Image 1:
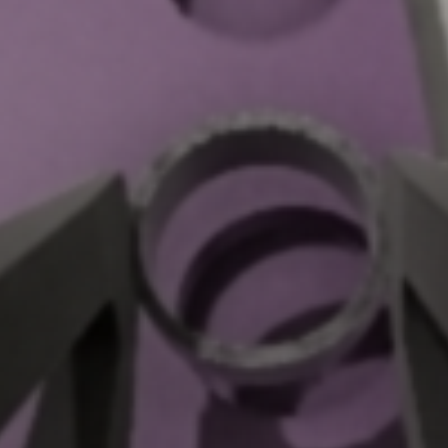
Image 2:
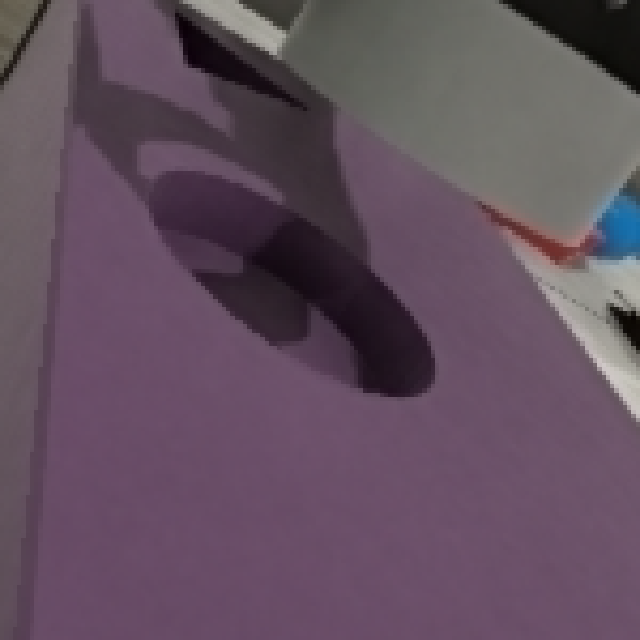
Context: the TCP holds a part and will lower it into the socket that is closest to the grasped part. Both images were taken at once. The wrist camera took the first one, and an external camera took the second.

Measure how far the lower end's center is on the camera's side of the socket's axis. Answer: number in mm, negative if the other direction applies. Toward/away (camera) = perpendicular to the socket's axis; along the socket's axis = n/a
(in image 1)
-0.3

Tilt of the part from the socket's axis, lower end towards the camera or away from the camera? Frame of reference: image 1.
away

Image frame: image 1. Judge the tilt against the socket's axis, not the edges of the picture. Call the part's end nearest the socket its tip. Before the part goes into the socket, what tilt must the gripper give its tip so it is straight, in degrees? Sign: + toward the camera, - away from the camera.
+5°
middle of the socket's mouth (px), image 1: (289, 307)
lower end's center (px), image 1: (262, 264)
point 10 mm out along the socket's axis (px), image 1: (286, 278)
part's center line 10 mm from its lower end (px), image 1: (257, 236)
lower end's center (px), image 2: (426, 144)
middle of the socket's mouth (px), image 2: (296, 274)
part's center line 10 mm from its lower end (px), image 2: (501, 33)
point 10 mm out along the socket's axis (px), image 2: (366, 177)
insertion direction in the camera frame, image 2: [-0.55, 0.77, 0.32]
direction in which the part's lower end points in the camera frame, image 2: [-0.53, 0.82, 0.24]
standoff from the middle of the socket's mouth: 14.7 mm
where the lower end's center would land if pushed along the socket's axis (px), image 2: (320, 287)
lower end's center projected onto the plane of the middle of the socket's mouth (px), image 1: (270, 308)
